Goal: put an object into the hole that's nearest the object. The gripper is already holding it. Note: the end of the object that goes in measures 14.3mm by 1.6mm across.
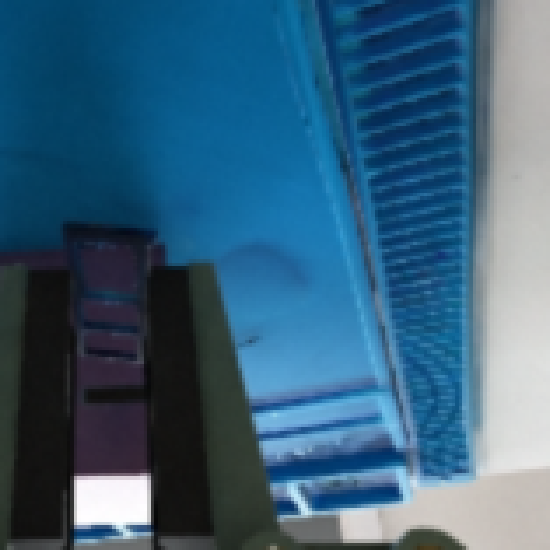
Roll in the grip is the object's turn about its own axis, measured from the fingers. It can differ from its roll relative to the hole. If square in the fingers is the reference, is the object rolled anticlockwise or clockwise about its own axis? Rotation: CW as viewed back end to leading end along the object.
Clockwise
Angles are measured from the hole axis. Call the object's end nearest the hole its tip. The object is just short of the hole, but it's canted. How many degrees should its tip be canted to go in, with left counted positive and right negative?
-3.4°
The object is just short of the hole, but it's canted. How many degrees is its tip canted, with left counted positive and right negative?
+3.4°
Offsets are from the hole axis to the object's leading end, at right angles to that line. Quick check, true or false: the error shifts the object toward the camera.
True
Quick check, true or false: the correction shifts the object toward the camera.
False
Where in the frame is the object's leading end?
[112, 356]
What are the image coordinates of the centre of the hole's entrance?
[119, 394]
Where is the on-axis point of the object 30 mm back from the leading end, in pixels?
[104, 259]
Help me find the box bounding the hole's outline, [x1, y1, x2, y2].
[85, 385, 154, 404]
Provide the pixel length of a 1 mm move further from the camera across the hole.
3.6
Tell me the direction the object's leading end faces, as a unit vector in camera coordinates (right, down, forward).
[0.04, 0.56, 0.83]
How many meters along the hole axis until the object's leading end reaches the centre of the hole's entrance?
0.031 m
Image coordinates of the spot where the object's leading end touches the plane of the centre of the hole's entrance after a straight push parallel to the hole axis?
[123, 419]
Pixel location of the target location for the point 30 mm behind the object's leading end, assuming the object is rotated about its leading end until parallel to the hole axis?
[95, 269]
